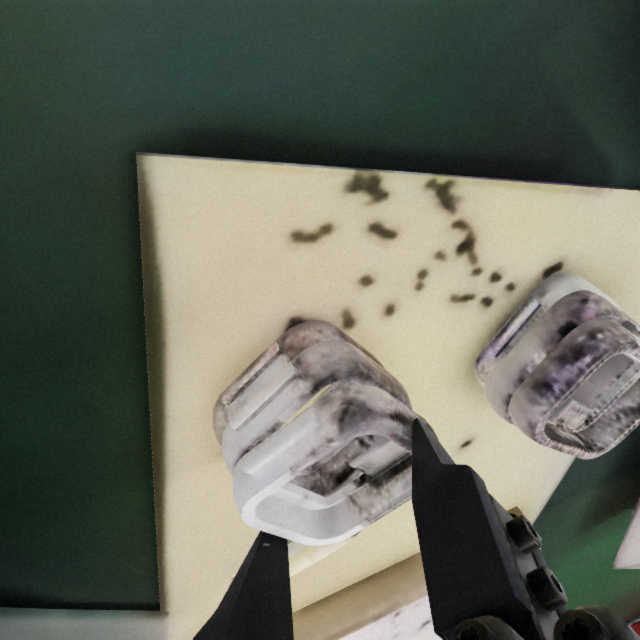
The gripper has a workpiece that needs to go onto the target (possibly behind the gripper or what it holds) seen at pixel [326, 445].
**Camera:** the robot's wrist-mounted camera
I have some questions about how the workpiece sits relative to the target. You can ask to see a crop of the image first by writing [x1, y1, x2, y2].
[160, 230, 550, 620]
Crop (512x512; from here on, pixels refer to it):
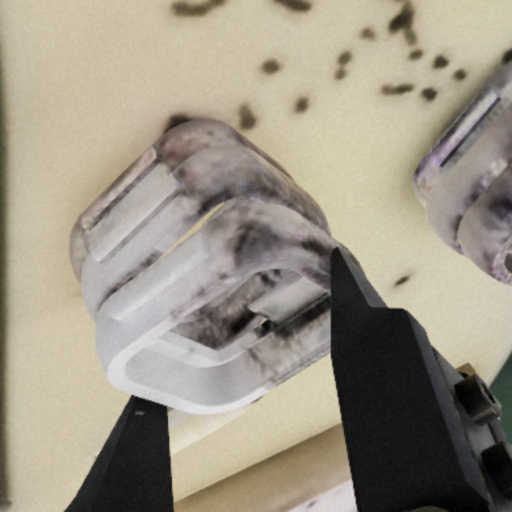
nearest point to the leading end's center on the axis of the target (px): x=225, y=296
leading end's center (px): x=229, y=295
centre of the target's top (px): x=218, y=282
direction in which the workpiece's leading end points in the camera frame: [-0.22, -0.63, 0.74]
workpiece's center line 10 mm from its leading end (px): x=241, y=338
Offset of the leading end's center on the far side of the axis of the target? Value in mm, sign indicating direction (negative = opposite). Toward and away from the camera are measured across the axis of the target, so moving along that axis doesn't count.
+0.4
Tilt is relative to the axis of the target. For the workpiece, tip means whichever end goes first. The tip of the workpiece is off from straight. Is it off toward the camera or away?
toward
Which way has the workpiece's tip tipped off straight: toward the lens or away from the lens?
Toward the lens, by 3°.
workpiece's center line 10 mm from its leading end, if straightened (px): x=246, y=334
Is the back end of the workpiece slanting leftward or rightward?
It slants leftward.
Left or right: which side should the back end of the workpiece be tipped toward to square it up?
Right
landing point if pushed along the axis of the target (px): x=222, y=281
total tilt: 8 degrees
